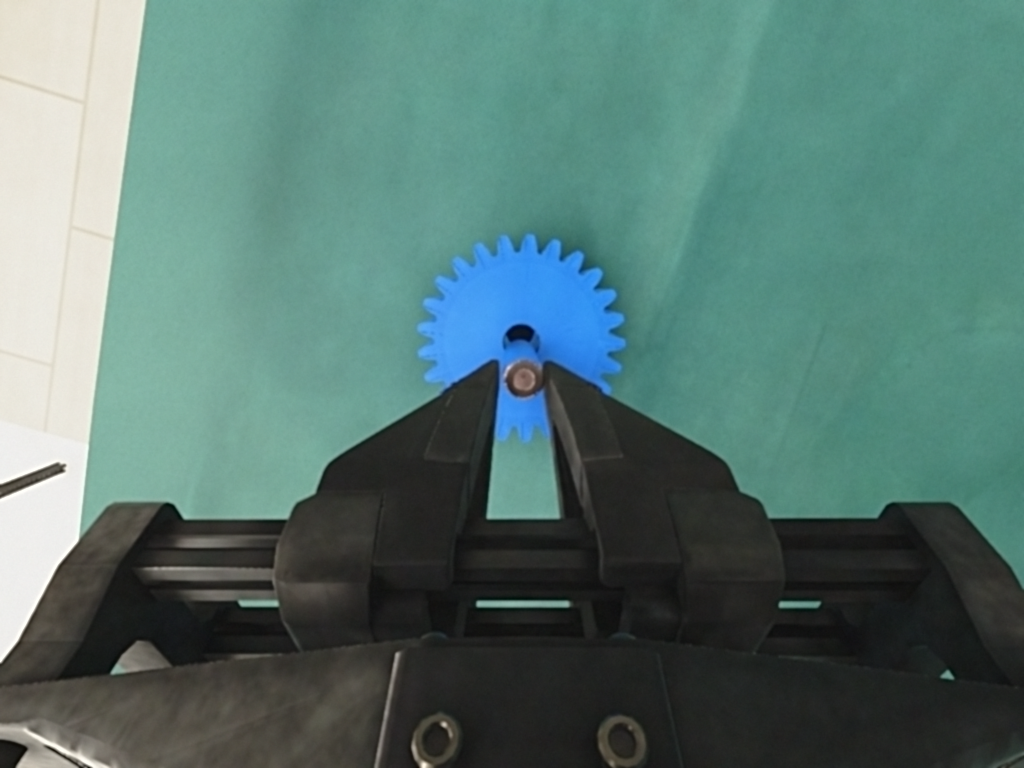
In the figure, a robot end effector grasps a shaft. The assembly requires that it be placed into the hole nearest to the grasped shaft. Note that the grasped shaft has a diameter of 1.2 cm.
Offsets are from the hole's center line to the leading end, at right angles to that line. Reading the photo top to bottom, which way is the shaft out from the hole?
Toward the bottom
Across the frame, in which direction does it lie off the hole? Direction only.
left
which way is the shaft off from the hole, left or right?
left
